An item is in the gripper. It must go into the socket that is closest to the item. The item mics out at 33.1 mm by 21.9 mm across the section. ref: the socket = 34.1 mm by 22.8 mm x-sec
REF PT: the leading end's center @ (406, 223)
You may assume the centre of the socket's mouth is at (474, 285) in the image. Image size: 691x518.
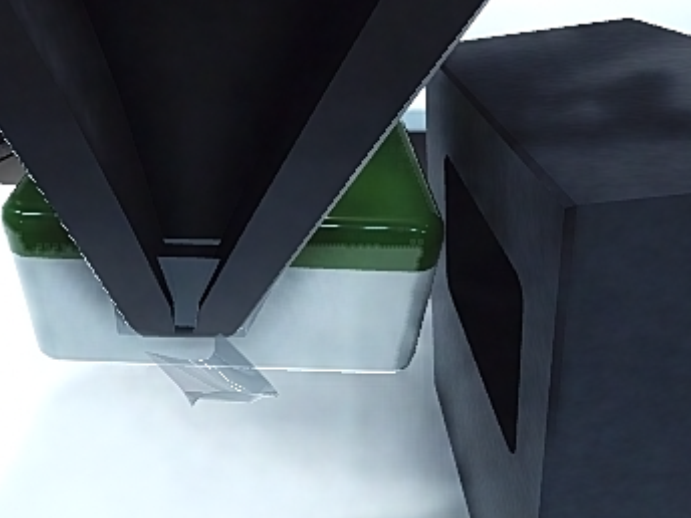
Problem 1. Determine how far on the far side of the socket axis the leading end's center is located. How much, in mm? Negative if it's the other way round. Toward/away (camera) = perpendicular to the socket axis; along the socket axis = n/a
1.1
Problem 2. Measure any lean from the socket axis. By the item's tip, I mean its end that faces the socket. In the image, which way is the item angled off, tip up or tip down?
Tip down
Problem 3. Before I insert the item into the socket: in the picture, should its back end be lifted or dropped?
Dropped
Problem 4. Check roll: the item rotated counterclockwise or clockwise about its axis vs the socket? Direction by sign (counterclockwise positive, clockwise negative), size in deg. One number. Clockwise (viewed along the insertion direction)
-8
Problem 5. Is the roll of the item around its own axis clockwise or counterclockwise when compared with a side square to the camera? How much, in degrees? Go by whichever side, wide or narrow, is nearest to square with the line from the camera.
35° clockwise
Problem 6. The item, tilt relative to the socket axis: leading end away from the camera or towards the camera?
Away
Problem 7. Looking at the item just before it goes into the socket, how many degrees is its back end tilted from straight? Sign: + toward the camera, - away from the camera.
+8°
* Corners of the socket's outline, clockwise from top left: (444, 149), (524, 286), (514, 466), (446, 284)
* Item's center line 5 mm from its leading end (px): (367, 221)
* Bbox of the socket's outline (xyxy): [444, 149, 524, 466]
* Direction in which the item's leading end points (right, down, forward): [1.00, 0.04, 0.01]
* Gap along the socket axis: 7.1 mm
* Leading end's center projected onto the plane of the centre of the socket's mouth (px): (463, 217)
